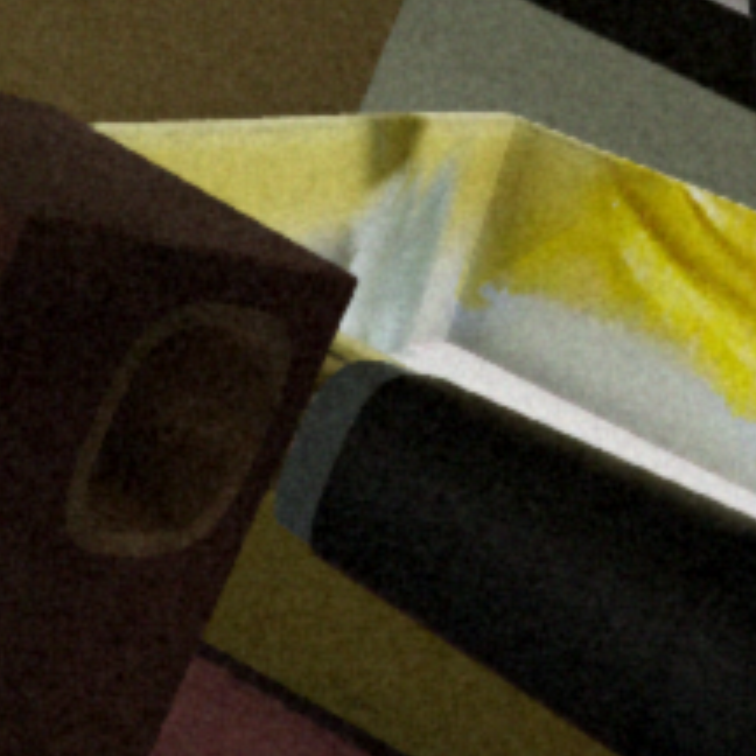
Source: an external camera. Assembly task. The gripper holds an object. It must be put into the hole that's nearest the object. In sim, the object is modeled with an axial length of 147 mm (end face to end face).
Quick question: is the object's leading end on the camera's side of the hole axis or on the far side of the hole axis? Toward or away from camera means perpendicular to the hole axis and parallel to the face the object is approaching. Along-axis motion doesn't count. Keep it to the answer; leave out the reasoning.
camera's side
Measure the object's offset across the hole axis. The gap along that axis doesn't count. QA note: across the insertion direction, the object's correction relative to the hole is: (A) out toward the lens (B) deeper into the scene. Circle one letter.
B
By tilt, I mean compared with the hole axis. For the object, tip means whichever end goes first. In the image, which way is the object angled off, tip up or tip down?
Tip down
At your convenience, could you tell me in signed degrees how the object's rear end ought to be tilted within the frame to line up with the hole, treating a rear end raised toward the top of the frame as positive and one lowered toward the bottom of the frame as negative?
-2.8°
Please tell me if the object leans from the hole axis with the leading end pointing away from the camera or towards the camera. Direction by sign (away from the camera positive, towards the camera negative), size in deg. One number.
-5.0
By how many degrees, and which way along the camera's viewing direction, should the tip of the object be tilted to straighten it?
5.0° away from the camera
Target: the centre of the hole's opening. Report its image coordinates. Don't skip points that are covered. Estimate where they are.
[181, 432]
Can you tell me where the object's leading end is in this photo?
[333, 441]
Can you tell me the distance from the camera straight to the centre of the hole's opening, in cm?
14.7 cm
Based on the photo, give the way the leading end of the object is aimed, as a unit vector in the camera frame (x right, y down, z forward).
[-0.78, -0.43, 0.45]
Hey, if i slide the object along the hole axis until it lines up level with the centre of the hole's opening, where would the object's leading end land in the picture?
[207, 363]
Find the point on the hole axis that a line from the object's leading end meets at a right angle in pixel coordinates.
[305, 512]
